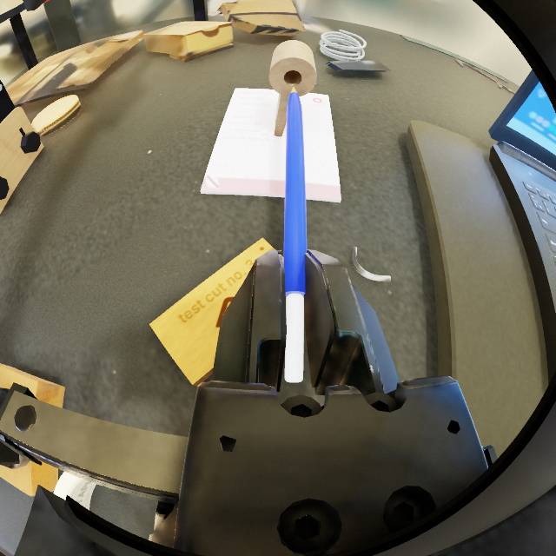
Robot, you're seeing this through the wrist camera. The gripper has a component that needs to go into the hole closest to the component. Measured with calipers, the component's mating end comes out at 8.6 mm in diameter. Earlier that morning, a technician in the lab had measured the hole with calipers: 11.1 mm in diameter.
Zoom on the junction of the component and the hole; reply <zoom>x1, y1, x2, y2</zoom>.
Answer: <zoom>250, 20, 350, 120</zoom>
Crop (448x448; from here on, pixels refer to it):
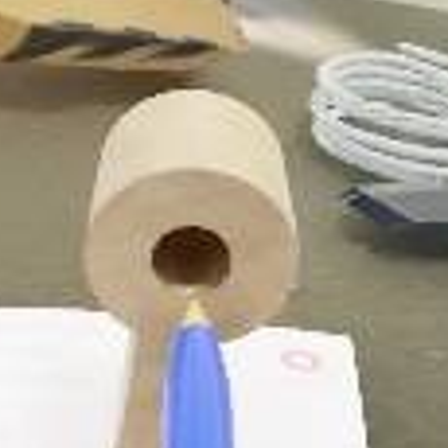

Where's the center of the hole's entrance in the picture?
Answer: (191, 260)

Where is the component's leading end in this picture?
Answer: (194, 302)

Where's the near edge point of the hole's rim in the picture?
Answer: (191, 225)

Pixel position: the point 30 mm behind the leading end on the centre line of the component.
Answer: (196, 422)

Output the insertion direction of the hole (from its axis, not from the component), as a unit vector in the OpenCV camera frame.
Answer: [0.04, -0.90, 0.44]

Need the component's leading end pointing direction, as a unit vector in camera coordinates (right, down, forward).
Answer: [0.03, -0.94, 0.34]

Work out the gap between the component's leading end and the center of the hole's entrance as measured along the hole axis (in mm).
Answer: 0 mm

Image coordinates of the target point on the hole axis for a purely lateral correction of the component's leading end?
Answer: (191, 261)

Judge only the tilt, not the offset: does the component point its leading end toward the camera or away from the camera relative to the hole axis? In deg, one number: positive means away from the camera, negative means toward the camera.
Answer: -6

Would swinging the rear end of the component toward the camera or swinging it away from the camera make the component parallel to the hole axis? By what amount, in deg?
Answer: toward, 6°

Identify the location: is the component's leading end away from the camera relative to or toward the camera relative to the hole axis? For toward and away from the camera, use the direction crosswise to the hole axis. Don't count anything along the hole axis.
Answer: away

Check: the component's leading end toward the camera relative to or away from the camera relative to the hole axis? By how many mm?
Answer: away, 7 mm

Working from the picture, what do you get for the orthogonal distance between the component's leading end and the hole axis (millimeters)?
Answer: 7 mm
